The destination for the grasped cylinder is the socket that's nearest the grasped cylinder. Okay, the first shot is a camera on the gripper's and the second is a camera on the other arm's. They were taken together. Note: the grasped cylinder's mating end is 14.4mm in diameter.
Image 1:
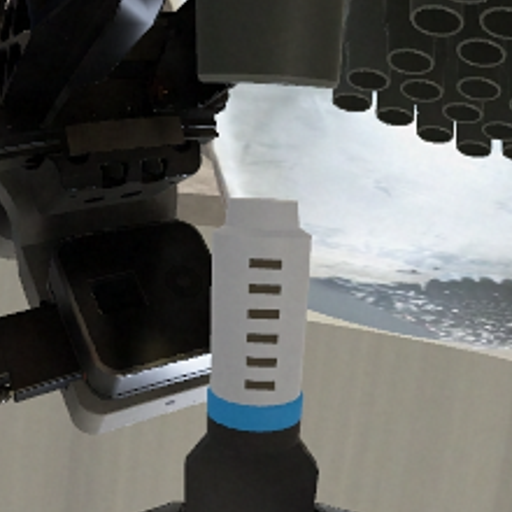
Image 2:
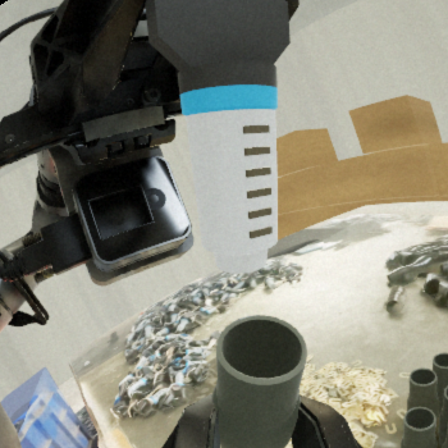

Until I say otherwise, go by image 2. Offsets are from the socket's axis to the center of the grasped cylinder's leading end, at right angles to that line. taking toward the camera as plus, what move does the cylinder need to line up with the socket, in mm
+6 mm

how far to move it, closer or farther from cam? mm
closer, 6 mm

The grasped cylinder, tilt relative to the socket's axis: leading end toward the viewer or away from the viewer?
Toward

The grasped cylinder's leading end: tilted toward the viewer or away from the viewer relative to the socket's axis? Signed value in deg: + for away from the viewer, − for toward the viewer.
-7

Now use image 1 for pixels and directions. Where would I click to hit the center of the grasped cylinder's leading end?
(263, 199)

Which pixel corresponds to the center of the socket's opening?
(268, 82)

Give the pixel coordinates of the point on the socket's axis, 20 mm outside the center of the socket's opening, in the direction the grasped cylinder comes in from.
(264, 204)

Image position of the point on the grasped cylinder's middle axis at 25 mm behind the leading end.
(257, 358)

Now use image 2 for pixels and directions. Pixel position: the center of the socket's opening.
(262, 344)

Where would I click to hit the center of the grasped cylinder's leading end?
(241, 262)

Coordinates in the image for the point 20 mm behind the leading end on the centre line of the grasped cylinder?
(234, 164)

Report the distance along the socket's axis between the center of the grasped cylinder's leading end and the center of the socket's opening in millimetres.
18 mm

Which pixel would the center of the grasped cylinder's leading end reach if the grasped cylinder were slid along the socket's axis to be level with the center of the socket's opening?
(239, 324)

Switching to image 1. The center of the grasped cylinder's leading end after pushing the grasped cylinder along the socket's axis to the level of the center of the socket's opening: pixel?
(266, 82)

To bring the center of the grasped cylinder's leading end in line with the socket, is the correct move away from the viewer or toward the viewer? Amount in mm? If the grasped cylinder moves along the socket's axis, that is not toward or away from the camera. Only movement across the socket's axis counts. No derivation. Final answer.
8 mm away

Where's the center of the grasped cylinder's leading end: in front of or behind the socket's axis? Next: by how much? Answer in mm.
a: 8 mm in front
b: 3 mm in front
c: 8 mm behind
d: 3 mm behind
a
